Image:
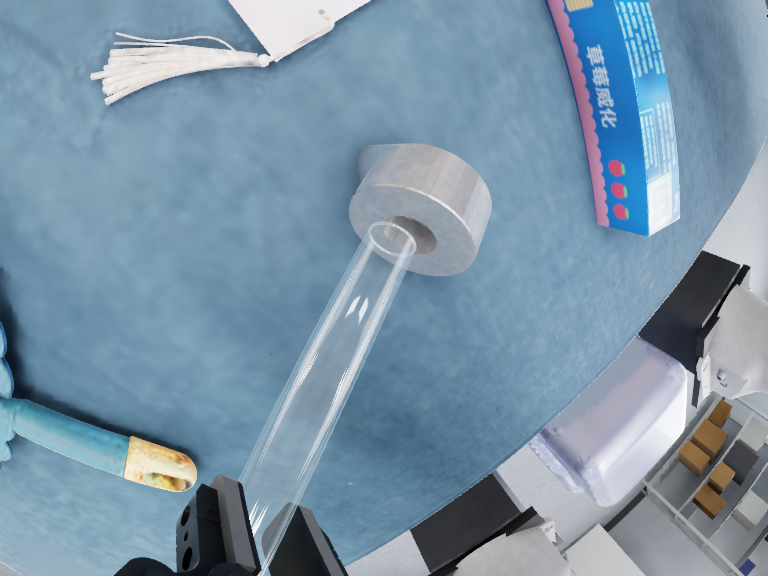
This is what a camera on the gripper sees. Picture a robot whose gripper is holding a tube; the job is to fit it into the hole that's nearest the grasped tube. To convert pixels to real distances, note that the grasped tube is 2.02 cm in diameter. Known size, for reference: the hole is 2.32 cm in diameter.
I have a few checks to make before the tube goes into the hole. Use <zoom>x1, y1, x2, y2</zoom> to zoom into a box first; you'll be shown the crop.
<zoom>240, 130, 540, 430</zoom>
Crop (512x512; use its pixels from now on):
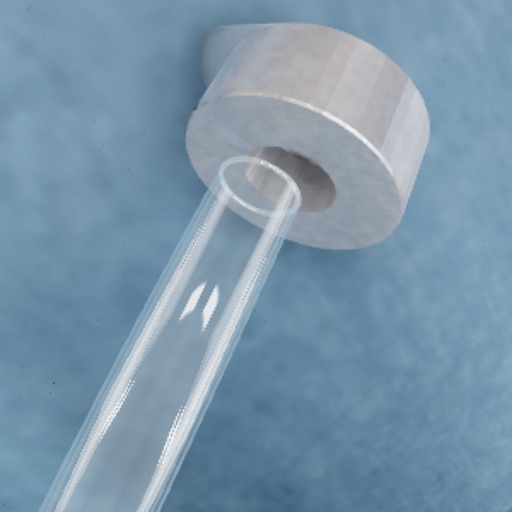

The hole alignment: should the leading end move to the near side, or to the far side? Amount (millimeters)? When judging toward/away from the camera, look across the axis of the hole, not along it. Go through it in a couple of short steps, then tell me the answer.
Leading end at (260, 185), hole at (289, 181)
Gap along the axis ≈ 5.0 mm
Pushed straight in, it lands at (268, 169)
Its miss has a component of 1.0 px to the near side
Scale that way ≈ 2.37 px/mm
Offset = 1.0 / 2.37 = 0.4 mm
Answer: 0.4 mm to the far side

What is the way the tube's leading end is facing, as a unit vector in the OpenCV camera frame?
[0.39, -0.81, 0.44]
